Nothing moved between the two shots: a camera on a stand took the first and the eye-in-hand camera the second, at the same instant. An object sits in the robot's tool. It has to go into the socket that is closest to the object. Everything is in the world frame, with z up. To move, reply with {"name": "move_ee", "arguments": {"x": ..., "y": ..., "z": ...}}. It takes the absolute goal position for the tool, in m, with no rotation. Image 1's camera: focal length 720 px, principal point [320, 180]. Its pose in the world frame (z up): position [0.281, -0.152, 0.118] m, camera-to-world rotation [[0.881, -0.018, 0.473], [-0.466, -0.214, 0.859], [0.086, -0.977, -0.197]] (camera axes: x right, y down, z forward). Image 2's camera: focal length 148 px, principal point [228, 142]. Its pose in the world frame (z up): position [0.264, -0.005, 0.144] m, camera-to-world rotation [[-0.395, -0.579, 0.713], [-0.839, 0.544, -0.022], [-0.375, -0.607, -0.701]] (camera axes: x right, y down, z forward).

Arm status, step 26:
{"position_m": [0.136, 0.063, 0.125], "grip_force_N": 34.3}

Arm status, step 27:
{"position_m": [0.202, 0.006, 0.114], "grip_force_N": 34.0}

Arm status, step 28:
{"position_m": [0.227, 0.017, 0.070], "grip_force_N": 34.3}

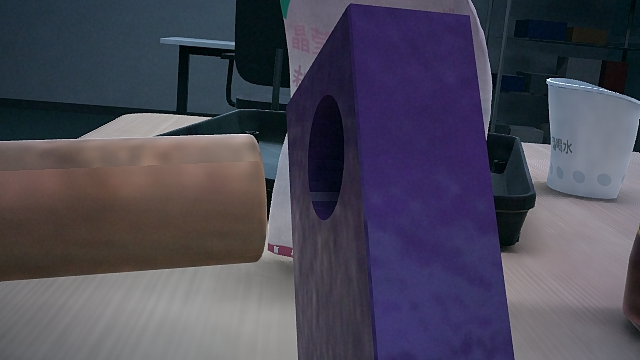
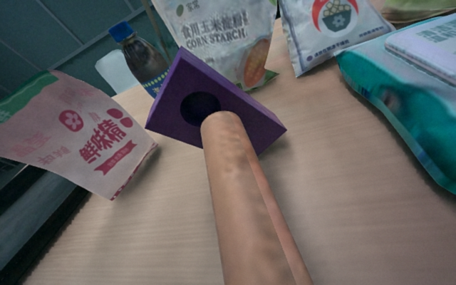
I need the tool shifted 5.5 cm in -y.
{"name": "move_ee", "arguments": {"x": 0.227, "y": -0.038, "z": 0.070}}
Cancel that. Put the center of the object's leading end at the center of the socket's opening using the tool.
{"name": "move_ee", "arguments": {"x": 0.246, "y": 0.022, "z": 0.078}}
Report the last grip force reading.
34.3 N
